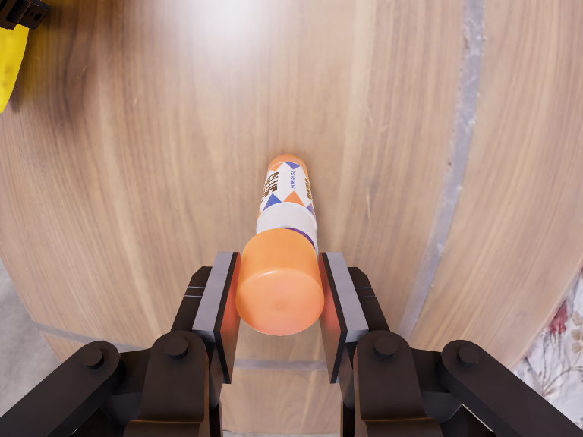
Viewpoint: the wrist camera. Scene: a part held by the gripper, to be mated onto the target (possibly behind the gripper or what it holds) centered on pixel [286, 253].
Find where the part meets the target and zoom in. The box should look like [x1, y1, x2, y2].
[220, 170, 370, 320]
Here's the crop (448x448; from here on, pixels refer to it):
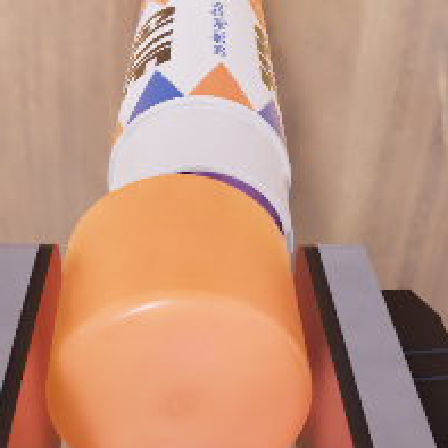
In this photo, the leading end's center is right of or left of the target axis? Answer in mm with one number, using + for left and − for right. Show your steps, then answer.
Leading end at (176, 274), target at (198, 247)
Gap along the axis ≈ 9.0 mm
Pushed straight on, it lands at (178, 233)
Its miss has a component of 20.0 px left
Scale that way ≈ 7.71 px/mm
Offset = 20.0 / 7.71 = 2.6 mm
Answer: 2.6
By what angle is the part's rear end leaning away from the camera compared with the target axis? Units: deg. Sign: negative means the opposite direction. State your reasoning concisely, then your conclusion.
If it were straight, the part would be seen about 36° from end-on
It's seen about 32° from end-on
Its rear end leans 36 - 32 = 4° closer to the camera, so its leading end points farther from the camera
Answer: -4
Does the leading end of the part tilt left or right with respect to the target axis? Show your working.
Leading end at (176, 274)
20 mm back along its center line: (178, 377)
If it were straight, that would be at (171, 387)
The difference has a component of 6.7 px right
At about 9.81 px/mm, that's 6.7 / 9.81 = 0.7 mm
Its rear end leans asin(0.7 / 20) = 2° that way, so its leading end points left
Answer: left
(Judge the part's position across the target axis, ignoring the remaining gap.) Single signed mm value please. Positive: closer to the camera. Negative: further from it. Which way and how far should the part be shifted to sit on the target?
-2.1
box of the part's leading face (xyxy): [64, 173, 288, 362]
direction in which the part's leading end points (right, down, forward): [-0.05, -0.40, 0.91]
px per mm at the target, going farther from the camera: 6.3
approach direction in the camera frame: [-0.01, -0.47, 0.88]
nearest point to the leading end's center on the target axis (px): (197, 288)
